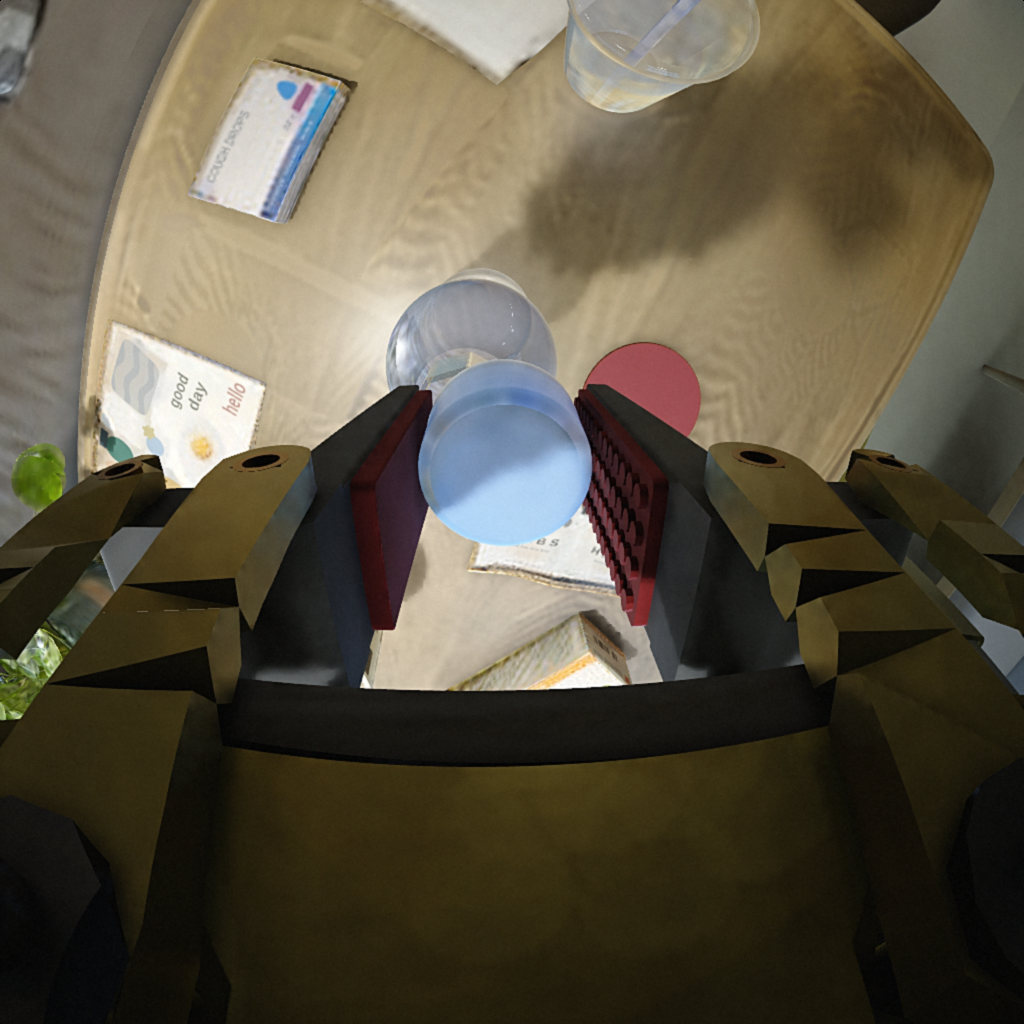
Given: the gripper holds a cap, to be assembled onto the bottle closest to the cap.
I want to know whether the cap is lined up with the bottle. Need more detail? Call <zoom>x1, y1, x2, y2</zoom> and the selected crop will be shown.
<zoom>370, 230, 730, 590</zoom>
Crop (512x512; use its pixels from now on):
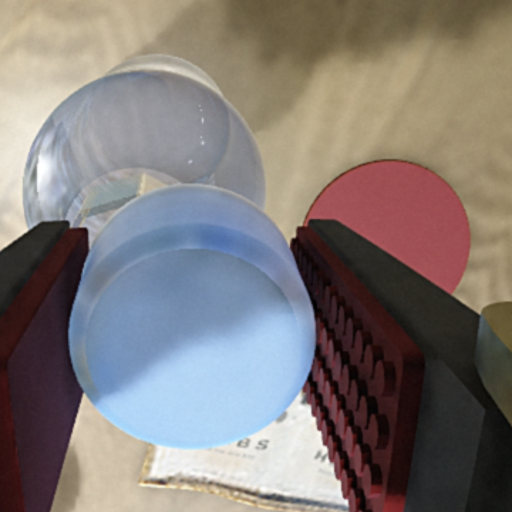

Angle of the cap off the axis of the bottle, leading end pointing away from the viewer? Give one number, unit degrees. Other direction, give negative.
-0.9

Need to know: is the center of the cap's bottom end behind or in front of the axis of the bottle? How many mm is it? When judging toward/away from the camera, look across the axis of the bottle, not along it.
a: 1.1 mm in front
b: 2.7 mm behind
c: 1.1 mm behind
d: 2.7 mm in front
d

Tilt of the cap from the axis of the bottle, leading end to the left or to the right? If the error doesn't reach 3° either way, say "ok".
ok

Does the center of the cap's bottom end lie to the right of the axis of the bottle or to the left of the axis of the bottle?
right

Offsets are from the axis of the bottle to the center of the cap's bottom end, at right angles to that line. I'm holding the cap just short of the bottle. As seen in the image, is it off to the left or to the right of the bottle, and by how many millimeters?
To the right, 9.4 mm
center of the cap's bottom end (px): (189, 285)
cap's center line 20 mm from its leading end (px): (192, 342)
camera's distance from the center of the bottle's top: 12.1 cm
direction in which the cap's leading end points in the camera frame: [-0.03, -0.50, 0.86]
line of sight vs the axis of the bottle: 18.9°
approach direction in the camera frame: [-0.04, -0.49, 0.87]

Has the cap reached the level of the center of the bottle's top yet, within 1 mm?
no
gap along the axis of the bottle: 13.6 mm
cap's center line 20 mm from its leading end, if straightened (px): (193, 340)
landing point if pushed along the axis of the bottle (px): (187, 258)
